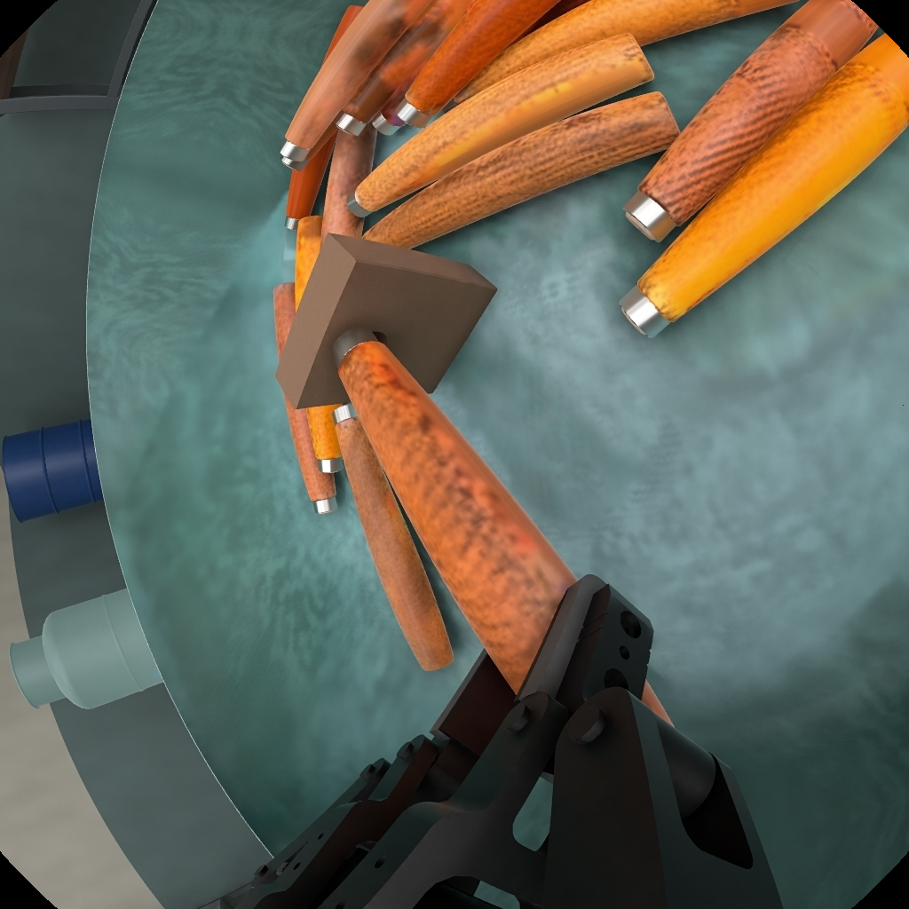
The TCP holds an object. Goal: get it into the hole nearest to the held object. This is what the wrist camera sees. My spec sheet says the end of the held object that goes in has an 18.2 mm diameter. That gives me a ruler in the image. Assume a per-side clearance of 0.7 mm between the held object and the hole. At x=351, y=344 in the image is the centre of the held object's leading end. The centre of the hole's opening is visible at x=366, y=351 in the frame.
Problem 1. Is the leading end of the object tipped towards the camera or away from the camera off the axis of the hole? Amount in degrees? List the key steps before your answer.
If it were straight, the object would be seen about 50° from end-on
It's seen about 45° from end-on
Its tail end leans 50 - 45 = 5° towards the camera, so its leading end points away from the camera
Answer: Away, 5 degrees

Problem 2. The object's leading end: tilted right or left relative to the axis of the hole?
Right

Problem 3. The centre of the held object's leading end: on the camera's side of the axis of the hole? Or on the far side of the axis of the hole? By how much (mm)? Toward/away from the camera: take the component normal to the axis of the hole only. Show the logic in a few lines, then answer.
Leading end at x=351, y=344, hole at x=366, y=351
Gap along the axis ≈ 1.8 mm
Pushed straight in, it lands at x=349, y=341
Its miss has a component of 18.5 px towards the camera
Scale that way ≈ 1.64 px/mm
Offset = 18.5 / 1.64 = 11.3 mm
Answer: Camera's side, 11.3 mm
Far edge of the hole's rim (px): x=375, y=363
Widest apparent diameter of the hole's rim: 50 px
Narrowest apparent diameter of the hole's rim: 30 px
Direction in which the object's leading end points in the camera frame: [-0.52, -0.75, 0.41]
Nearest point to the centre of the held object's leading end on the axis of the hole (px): x=368, y=354
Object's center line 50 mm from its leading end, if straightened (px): x=429, y=442
